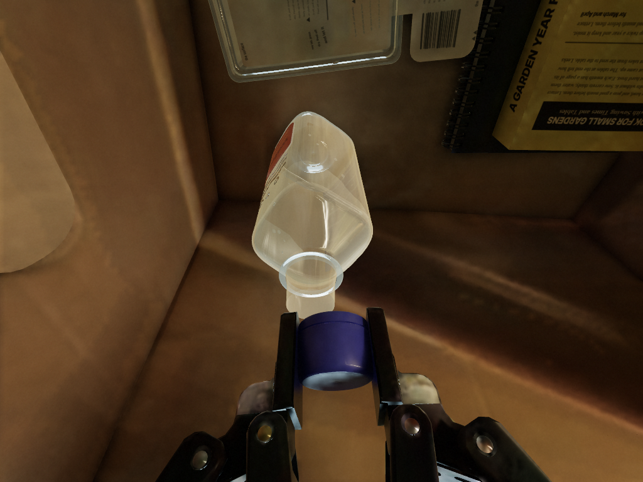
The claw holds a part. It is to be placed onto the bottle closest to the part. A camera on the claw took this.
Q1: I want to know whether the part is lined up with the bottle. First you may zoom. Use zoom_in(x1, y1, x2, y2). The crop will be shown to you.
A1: zoom_in(220, 240, 420, 440)
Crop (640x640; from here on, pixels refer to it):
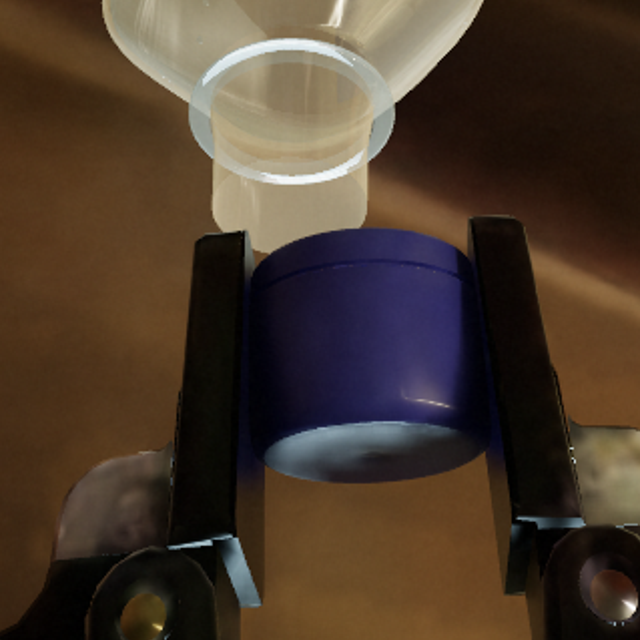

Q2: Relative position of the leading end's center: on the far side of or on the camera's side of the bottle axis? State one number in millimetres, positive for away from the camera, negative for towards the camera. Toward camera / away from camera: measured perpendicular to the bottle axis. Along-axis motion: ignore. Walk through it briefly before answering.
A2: Leading end at (362, 276), bottle at (290, 209)
Gap along the axis ≈ 16.5 mm
Pushed straight on, it lands at (357, 177)
Its miss has a component of 30.5 px towards the camera
Scale that way ≈ 4.41 px/mm
Offset = 30.5 / 4.41 = 6.9 mm
Answer: -6.9

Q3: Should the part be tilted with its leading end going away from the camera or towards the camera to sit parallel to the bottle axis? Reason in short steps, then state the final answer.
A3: If it were straight, the part would be seen about 56° from end-on
It's seen about 66° from end-on
Its rear end leans 66 - 56 = 10° away from the camera, so its leading end points towards the camera
Answer: Away

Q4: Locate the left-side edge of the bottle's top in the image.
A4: (211, 210)

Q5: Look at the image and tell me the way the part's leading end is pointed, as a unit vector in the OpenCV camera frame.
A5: [-0.03, -0.77, 0.64]

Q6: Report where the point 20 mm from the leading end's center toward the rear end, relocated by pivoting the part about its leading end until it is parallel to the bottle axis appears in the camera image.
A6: (369, 426)

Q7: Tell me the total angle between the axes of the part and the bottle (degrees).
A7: 10 degrees
